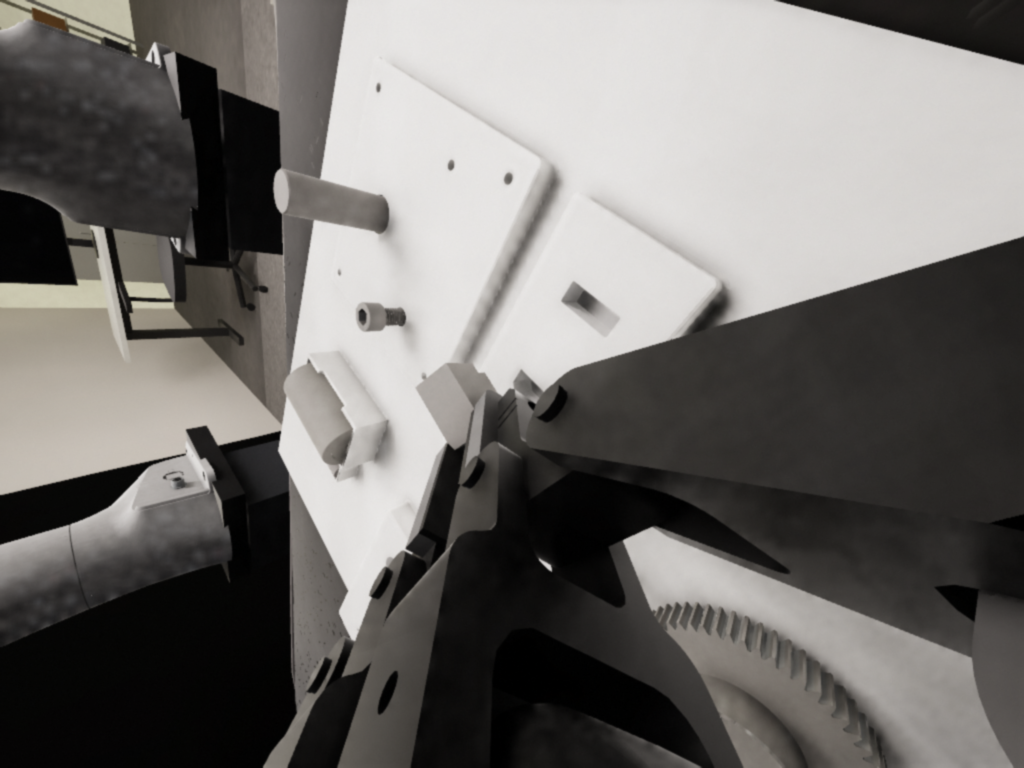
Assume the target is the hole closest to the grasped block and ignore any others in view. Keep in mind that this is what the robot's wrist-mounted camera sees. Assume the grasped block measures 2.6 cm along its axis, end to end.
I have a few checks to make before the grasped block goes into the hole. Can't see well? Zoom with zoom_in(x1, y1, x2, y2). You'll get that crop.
zoom_in(350, 240, 570, 460)
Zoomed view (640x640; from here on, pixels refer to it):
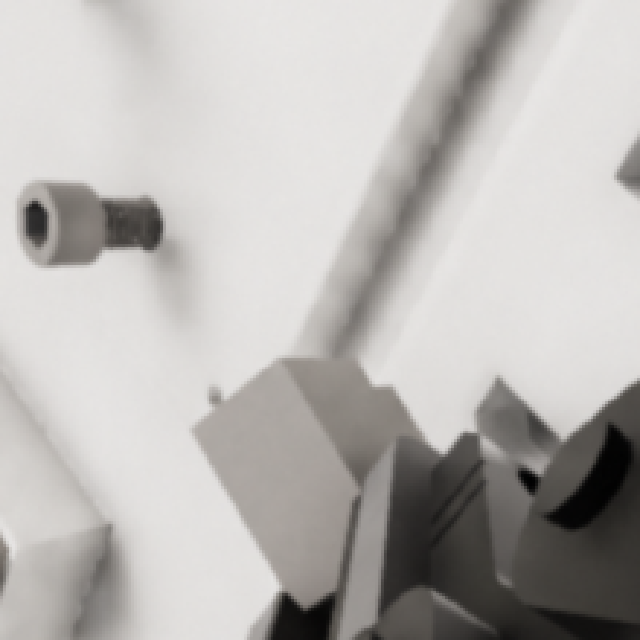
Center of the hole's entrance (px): (526, 455)
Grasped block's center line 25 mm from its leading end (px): (293, 485)
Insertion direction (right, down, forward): [0.63, -0.16, 0.76]
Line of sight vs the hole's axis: 38°
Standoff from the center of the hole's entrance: 14.5 mm
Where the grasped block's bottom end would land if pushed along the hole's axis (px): (479, 440)

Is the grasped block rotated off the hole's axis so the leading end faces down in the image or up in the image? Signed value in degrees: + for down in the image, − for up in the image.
1

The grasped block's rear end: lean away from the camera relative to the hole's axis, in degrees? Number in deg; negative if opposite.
-20

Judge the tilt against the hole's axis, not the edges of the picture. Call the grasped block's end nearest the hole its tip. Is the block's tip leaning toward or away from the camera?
It's leaning away from the camera.

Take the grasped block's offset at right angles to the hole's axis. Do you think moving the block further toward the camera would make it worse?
No
